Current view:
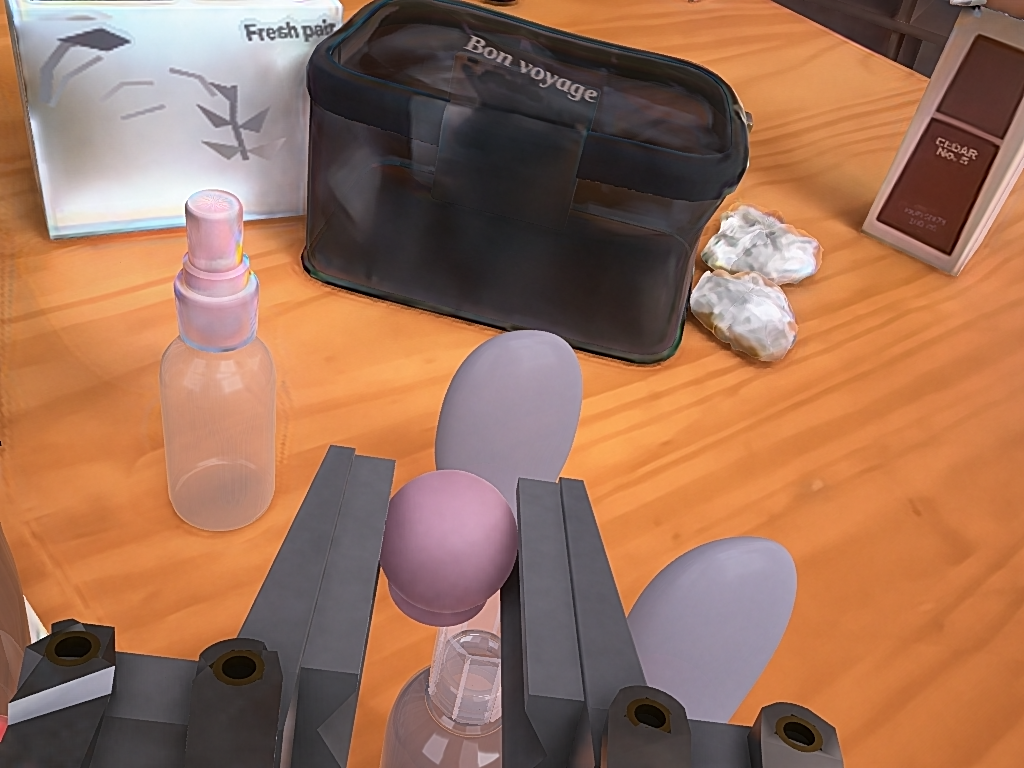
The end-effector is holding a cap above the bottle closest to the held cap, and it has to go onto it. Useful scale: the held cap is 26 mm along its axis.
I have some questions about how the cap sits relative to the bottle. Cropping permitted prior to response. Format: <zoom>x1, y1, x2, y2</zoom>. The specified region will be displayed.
<zoom>270, 400, 580, 710</zoom>
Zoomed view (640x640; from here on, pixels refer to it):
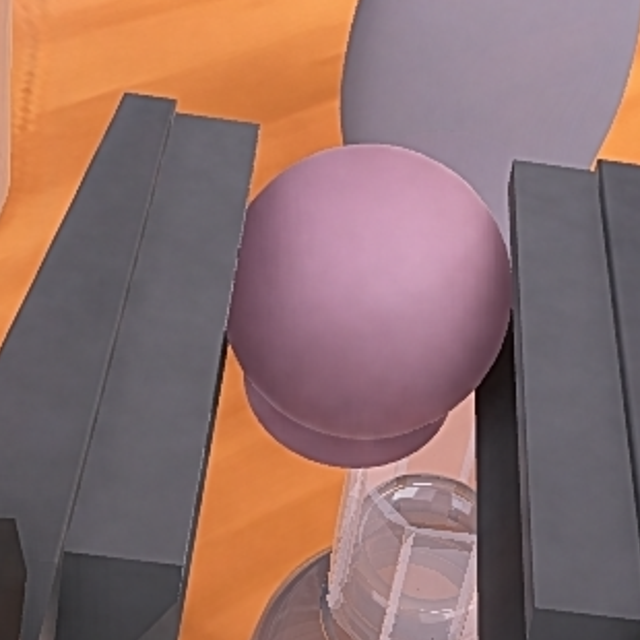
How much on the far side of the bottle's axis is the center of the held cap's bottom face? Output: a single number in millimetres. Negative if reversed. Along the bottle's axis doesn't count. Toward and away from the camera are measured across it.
2.9
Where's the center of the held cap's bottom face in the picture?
x=348, y=380
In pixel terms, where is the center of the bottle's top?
x=448, y=461
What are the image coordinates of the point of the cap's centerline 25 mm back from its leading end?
x=385, y=197
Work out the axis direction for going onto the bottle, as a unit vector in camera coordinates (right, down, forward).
[-0.17, 0.75, 0.64]
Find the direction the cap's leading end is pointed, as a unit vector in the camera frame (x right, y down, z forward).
[-0.17, 0.74, 0.65]
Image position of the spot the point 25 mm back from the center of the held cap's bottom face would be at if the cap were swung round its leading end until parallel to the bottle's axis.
x=383, y=195
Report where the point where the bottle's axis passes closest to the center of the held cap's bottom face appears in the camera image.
x=456, y=431
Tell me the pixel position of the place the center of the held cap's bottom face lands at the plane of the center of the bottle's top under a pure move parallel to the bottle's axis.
x=343, y=411
